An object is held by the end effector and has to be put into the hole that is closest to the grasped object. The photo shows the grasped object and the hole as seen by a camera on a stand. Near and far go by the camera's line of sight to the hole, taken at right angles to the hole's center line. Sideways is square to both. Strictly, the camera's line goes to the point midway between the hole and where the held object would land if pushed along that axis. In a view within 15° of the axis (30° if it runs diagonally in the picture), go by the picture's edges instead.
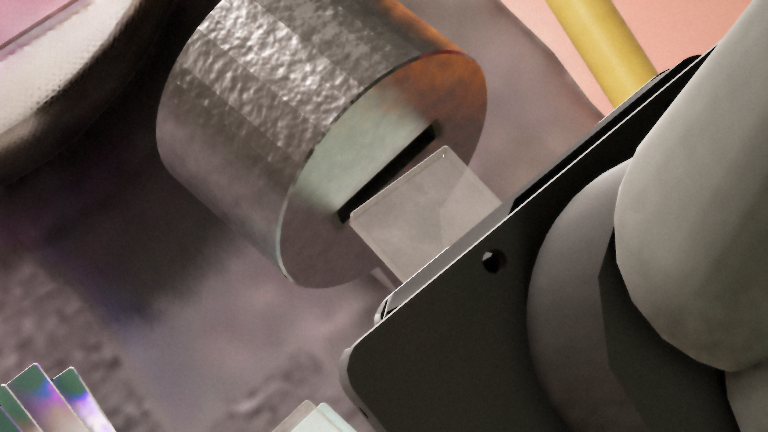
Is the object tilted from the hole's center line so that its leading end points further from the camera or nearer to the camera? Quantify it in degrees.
10° nearer
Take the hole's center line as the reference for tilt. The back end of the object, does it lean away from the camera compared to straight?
Yes
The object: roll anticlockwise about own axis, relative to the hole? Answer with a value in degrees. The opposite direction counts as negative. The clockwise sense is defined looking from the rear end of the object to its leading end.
-9
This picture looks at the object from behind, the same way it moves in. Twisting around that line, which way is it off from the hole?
Clockwise.
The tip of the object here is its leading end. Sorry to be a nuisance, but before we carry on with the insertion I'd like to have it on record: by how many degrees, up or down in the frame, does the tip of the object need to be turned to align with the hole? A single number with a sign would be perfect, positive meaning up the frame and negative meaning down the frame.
-7°
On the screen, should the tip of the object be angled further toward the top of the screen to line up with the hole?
No
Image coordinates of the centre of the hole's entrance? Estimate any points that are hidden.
(387, 174)
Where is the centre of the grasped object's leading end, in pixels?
(397, 183)
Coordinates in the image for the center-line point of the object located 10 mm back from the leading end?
(425, 213)
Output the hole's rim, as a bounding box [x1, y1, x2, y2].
[336, 123, 436, 225]
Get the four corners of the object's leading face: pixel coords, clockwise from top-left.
(348, 213), (446, 143), (444, 153), (347, 223)
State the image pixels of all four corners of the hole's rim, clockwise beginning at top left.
(336, 211), (431, 123), (436, 137), (342, 225)
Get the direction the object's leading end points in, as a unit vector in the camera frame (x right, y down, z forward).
[-0.65, -0.70, 0.31]
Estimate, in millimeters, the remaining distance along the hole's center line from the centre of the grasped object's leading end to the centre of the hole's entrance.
3.7 mm
